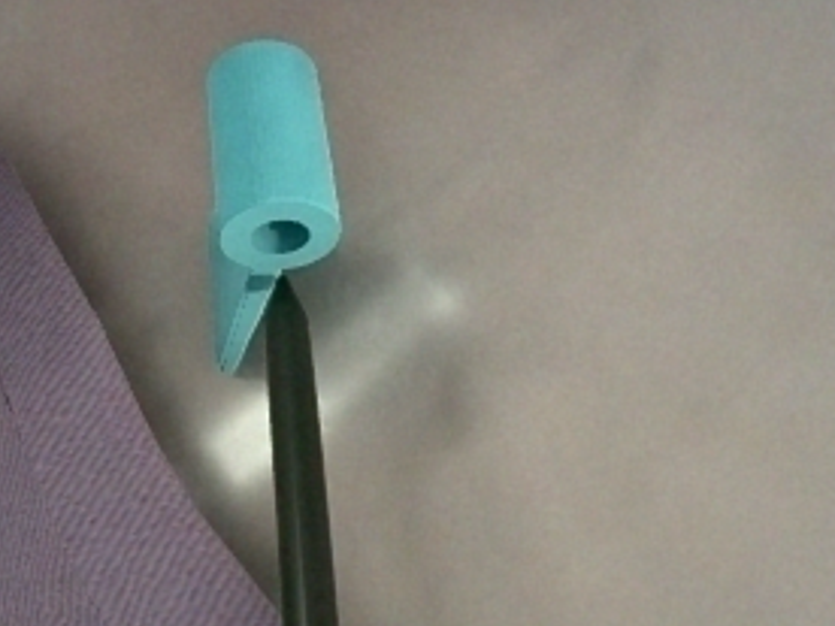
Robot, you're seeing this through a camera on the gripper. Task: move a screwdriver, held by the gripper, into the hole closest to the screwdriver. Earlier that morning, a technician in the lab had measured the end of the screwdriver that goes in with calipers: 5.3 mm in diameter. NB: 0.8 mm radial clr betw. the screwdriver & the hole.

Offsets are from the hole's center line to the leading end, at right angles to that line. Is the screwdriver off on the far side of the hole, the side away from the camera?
Yes

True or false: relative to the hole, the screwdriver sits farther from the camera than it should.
True

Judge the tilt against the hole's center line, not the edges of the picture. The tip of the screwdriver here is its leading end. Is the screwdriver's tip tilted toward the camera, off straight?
No.
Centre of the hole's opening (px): x=280, y=237
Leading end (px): x=282, y=279
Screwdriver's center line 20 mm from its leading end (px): x=294, y=415
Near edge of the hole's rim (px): x=278, y=220

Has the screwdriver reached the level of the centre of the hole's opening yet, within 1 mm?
Yes
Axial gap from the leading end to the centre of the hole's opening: 0.3 mm
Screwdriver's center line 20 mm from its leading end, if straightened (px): x=297, y=434
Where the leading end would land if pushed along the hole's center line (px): x=282, y=277
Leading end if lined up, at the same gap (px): x=280, y=239
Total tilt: 12°
